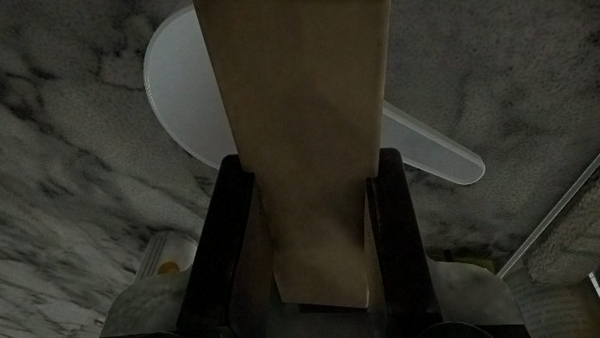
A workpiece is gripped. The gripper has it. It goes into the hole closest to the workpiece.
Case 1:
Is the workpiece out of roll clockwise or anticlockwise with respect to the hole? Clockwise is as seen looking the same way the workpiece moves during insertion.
Clockwise
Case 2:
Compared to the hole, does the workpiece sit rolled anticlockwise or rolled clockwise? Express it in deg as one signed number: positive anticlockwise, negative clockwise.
-5
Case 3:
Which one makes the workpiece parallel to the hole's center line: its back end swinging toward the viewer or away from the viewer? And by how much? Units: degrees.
1° toward
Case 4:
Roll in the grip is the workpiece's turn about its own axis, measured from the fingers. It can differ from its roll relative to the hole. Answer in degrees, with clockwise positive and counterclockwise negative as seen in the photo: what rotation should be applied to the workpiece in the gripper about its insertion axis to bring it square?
-8°
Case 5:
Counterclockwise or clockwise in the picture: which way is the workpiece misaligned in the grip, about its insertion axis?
clockwise
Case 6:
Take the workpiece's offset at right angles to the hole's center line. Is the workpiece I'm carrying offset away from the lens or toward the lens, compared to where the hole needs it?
It's offset toward the lens.
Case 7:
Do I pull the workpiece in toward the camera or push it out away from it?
Push it out away from the camera, 2 mm.
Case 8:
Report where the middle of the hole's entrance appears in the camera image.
(328, 289)
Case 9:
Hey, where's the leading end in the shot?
(327, 284)
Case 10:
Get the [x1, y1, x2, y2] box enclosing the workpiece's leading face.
[281, 262, 369, 309]
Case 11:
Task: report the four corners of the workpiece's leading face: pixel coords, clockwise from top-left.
(290, 262), (369, 267), (367, 309), (281, 302)
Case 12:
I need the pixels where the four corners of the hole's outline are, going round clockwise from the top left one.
(289, 269), (369, 268), (371, 312), (284, 313)
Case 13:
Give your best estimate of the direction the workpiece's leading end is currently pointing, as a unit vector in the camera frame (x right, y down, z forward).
[0.04, 0.62, 0.78]
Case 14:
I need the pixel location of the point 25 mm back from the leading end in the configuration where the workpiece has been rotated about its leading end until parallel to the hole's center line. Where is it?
(320, 230)
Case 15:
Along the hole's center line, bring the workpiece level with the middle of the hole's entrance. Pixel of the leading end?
(328, 294)
